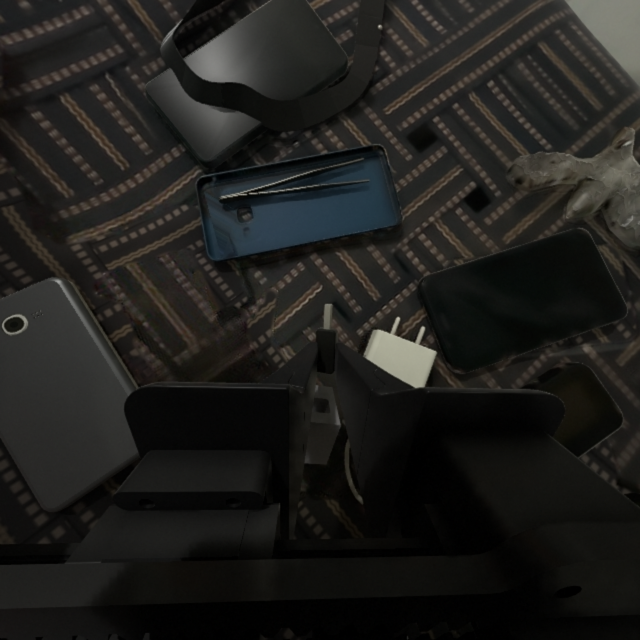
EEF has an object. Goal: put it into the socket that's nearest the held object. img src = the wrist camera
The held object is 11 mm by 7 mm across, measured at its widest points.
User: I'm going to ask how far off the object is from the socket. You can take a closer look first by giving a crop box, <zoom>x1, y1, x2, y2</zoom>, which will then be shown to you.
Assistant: <zoom>230, 280, 390, 440</zoom>
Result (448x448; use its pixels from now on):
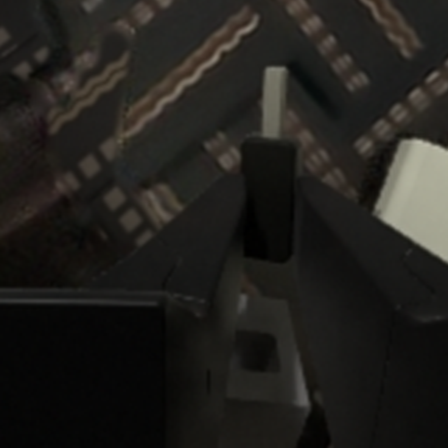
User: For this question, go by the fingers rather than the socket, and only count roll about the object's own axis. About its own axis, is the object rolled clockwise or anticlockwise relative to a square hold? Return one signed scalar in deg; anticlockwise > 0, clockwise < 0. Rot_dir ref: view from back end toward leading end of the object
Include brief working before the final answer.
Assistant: Across its leading end, its midline runs from (240, 251) to (293, 260)
Square in the fingers, that would run from (238, 255) to (293, 256)
So it's rolled about 21° clockwise
Final answer: -21
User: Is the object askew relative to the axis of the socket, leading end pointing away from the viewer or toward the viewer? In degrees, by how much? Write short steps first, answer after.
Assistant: If it were straight, the object would be seen about 56° from end-on
It's seen about 67° from end-on
Its back end leans 67 - 56 = 11° away from the viewer, so its leading end points toward the viewer
Final answer: toward, 11 deg
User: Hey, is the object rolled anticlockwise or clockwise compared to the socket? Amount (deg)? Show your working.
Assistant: Across its leading end, its midline runs from (240, 251) to (293, 260)
Matched to the socket, that would run from (238, 256) to (293, 255)
So it's rolled about 25° clockwise
Final answer: clockwise, 25 deg
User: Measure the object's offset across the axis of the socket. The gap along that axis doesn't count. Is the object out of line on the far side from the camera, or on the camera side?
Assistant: On the far side from the camera, 7.7 mm.
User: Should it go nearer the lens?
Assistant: Yes
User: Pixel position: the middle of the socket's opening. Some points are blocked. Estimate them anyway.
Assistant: (243, 349)
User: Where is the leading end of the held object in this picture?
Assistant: (266, 255)
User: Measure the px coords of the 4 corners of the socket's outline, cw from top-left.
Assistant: (206, 325), (275, 333), (282, 374), (207, 366)
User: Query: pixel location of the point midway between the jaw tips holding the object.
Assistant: (261, 199)
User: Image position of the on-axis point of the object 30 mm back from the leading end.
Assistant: (273, 105)
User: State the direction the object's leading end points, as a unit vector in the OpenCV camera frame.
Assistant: [-0.04, 0.99, 0.15]
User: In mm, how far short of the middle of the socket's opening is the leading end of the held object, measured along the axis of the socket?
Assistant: 16.8 mm
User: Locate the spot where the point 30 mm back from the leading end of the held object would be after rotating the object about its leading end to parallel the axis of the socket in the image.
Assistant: (307, 118)
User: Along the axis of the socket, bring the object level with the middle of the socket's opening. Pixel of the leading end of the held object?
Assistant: (246, 321)
